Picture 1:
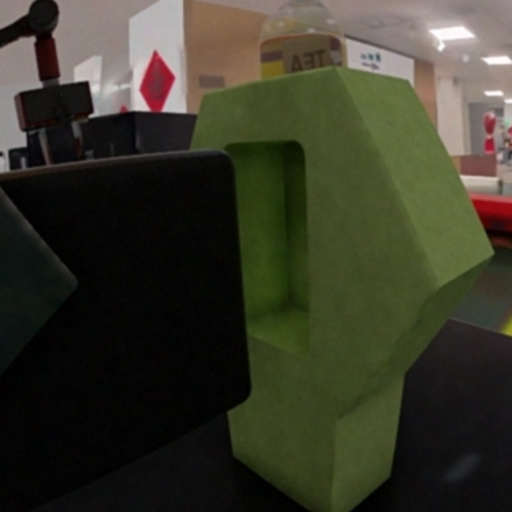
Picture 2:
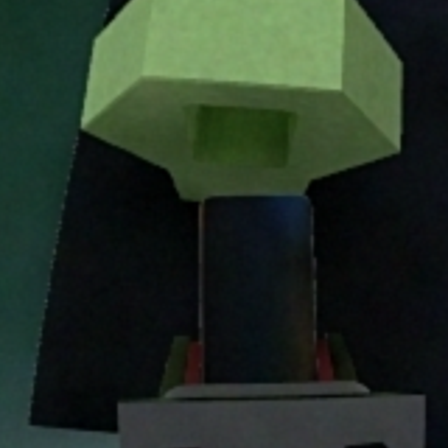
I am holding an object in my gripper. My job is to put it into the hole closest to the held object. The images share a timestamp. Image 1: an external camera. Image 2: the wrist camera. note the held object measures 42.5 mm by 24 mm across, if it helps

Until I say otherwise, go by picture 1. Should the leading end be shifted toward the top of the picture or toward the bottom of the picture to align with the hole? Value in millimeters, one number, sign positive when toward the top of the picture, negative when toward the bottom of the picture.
1.8
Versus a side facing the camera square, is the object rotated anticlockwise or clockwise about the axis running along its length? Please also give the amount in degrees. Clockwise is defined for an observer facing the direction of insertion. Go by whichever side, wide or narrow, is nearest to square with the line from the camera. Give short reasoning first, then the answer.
Across its leading end, its midline runs from x=193, y=153 to x=215, y=377
Square to the camera, that would run from x=171, y=161 to x=239, y=383
So it's rolled about 20° clockwise
Final answer: Clockwise, 20°
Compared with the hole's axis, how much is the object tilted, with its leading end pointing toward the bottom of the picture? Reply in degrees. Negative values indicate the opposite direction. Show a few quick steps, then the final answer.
Leading end at x=203, y=273
20 mm back along its center line: x=100, y=304
If it were straight, that would be at x=96, y=301
The difference has a component of 3.8 px toward the bottom of the picture
At about 6.6 px/mm, that's 3.8 / 6.6 = 0.6 mm
Its tail end leans asin(0.6 / 20) = 2° that way, so its leading end points toward the top of the picture
Final answer: -2
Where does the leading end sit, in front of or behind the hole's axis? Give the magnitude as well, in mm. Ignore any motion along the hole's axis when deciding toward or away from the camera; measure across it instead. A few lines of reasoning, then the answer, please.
Picture 1: leading end at x=203, y=273, hole at x=263, y=248
Picture 2: leading end at x=254, y=213, hole at x=240, y=139
Let g be the gap along the axis, d the offset away from picture 1's camera, and s the offset downward in picture 1
s ≈ 1.8 mm
In picture 1 it looks 11.3 mm out along the axis: 0.78 g + 0.62 d - 0.01 s = 11.3
In picture 2 it looks 4.9 mm across the axis (right is positive): -0.94 d + 0.33 s = 4.9
Solving: g = 18.2 mm, d = -4.6 mm
Final answer: In front, 4.6 mm
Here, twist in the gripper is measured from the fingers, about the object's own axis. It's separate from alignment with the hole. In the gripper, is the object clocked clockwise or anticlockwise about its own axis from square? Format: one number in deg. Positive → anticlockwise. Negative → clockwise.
0
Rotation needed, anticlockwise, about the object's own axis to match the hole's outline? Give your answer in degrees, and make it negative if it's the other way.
-1
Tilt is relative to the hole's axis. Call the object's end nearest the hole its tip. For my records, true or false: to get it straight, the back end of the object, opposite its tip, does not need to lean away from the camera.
False
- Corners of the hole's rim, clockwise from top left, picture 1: x=221, y=143, x=304, y=139, x=310, y=362, x=234, y=327
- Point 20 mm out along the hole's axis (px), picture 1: x=180, y=269
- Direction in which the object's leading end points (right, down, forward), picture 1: [0.68, -0.20, 0.70]
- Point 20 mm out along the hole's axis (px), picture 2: x=233, y=219
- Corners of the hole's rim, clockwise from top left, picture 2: x=181, y=103, x=299, y=111, x=285, y=168, x=193, y=161
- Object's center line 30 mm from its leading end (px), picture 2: x=257, y=339
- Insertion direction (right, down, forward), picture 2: [0.06, -0.99, 0.13]
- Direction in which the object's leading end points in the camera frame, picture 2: [-0.02, -0.99, 0.12]
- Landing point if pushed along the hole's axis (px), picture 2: x=260, y=141
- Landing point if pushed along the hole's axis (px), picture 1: x=279, y=252
